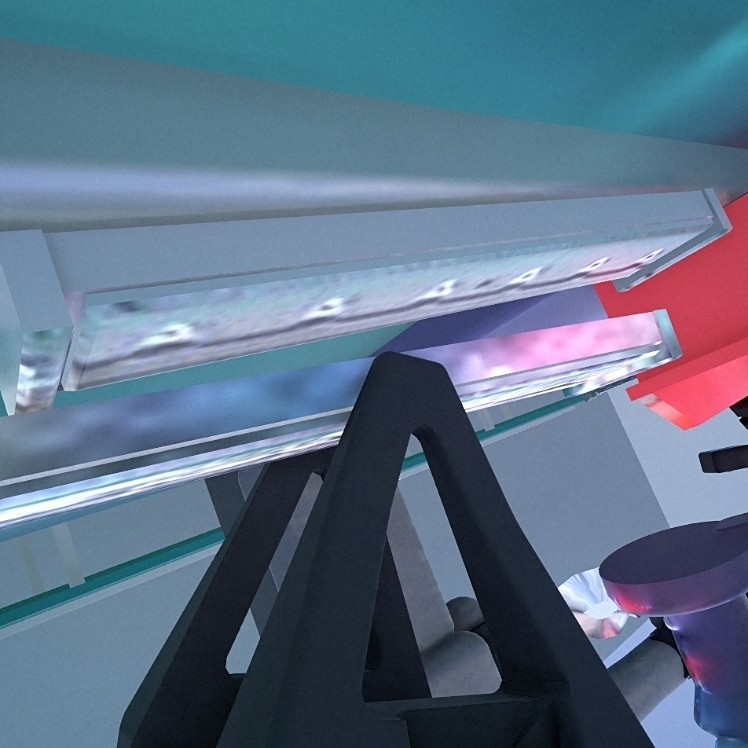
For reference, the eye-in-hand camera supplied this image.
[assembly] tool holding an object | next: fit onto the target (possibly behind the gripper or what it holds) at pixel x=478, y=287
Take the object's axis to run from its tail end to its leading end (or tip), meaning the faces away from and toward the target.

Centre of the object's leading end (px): (349, 381)
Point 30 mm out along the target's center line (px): (531, 408)
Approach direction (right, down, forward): [-0.38, -0.91, 0.14]
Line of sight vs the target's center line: 76°
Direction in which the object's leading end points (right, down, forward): [-0.29, -0.95, 0.14]
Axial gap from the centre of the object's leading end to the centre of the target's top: 9.7 mm
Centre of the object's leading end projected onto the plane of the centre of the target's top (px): (333, 341)
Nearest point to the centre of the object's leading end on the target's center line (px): (495, 326)
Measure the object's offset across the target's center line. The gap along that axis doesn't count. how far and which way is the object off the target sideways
34.4 mm left
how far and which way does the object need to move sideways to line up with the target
34.4 mm right
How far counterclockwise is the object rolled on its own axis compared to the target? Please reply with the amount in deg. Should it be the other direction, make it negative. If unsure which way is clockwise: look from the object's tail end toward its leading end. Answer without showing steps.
1
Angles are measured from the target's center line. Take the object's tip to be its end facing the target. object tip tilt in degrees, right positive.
5
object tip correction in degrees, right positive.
-5
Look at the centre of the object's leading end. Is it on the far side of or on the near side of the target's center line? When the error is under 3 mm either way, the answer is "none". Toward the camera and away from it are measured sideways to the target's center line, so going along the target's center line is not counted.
Near side
